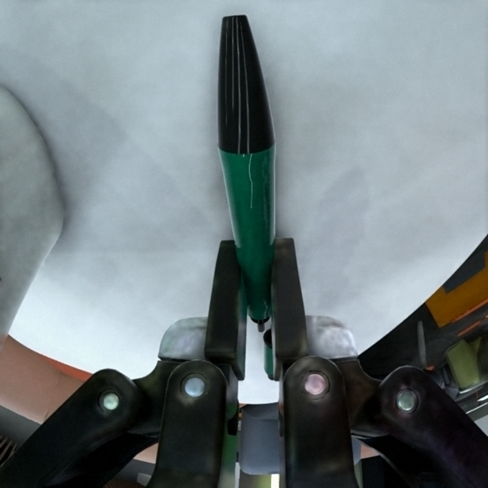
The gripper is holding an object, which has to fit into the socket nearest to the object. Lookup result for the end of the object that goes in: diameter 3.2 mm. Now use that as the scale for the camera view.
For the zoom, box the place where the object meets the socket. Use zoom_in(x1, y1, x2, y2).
zoom_in(230, 280, 330, 380)
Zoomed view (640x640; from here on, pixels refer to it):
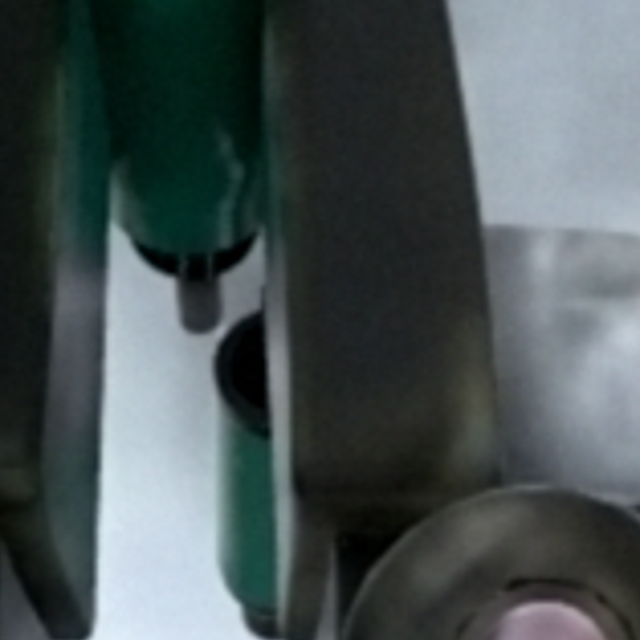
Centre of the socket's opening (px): [285, 365]
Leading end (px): [200, 314]
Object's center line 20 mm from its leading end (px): [191, 189]
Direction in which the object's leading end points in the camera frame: [0.08, 0.66, 0.75]
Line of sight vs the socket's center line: 30°
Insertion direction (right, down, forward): [0.08, 0.77, 0.63]
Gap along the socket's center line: 13.4 mm
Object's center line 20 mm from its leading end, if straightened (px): [191, 141]
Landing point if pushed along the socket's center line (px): [204, 404]
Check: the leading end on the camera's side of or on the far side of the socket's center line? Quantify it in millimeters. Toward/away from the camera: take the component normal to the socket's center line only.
3.4 mm to the camera's side
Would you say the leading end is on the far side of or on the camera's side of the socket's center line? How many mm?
3.4 mm to the camera's side
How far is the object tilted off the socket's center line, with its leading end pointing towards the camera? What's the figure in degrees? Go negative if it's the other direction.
-10
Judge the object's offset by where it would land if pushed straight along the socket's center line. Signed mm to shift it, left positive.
-6.2 mm
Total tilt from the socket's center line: 10°
